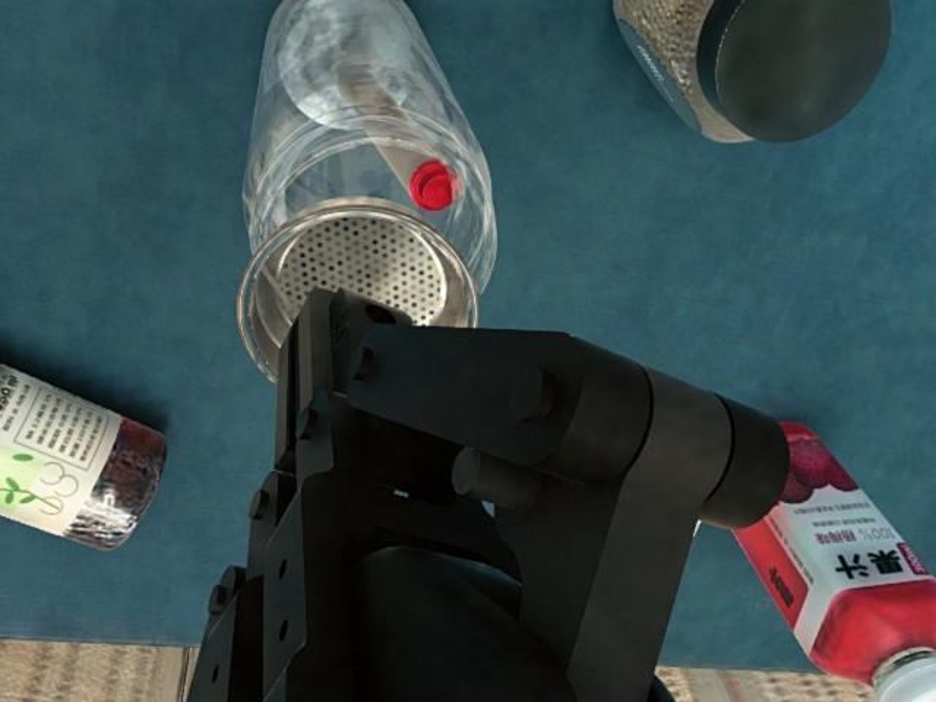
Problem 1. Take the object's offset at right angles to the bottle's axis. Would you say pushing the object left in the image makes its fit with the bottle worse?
Yes

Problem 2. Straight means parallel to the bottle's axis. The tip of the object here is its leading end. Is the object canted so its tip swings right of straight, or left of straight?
Right

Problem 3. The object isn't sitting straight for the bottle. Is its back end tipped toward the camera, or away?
Toward

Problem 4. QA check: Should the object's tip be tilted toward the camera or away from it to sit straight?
The tip should be tilted 2° toward the camera.

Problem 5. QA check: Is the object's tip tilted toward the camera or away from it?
The tip is tilted 2° away from the camera.
